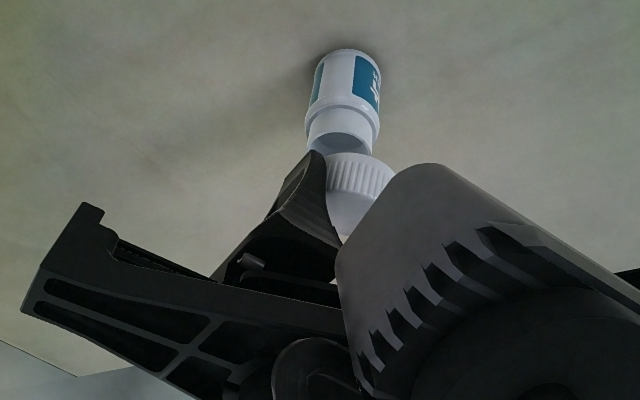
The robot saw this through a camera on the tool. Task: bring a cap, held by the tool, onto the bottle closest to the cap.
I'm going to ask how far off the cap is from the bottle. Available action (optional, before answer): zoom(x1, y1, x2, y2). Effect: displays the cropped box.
zoom(240, 0, 460, 220)
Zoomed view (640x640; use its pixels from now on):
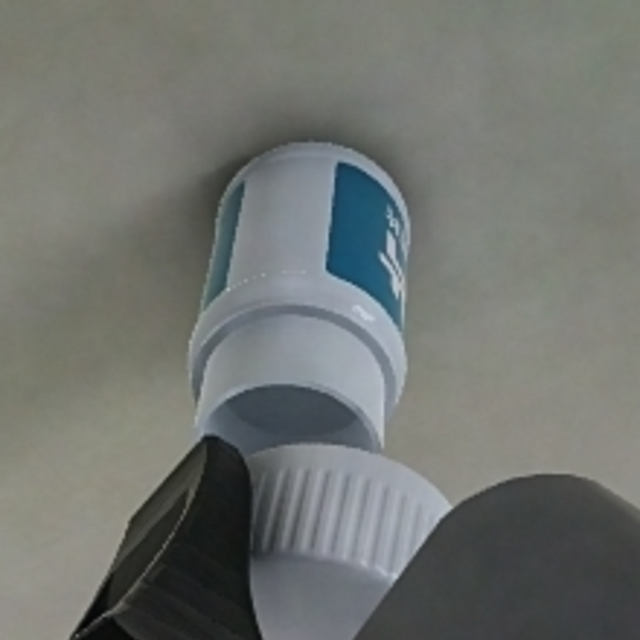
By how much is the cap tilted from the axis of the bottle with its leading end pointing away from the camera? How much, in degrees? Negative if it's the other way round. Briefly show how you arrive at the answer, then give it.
Leading end at [335, 522]
10 mm back along its center line: [323, 580]
If it were straight, that would be at [331, 572]
The difference has a component of 9.2 px away from the camera
At about 4.98 px/mm, that's 9.2 / 4.98 = 1.8 mm
Its rear end leans asin(1.8 / 10) = 10° that way, so its leading end points towards the camera
So: -10
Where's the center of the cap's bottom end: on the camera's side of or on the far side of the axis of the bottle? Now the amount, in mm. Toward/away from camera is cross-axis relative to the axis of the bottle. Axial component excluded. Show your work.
Leading end at [335, 522], bottle at [286, 454]
Gap along the axis ≈ 23.8 mm
Pushed straight on, it lands at [343, 416]
Its miss has a component of 42.9 px towards the camera
Scale that way ≈ 4.85 px/mm
Offset = 42.9 / 4.85 = 8.8 mm
So: camera's side, 8.8 mm
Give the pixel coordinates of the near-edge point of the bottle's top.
[292, 377]
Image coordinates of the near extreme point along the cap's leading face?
[343, 444]
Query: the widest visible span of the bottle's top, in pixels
192 px
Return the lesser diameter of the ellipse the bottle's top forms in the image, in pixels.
145 px
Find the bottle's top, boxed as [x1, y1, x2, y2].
[191, 378, 382, 523]
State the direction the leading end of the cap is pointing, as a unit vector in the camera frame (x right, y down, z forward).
[0.20, -0.82, 0.53]
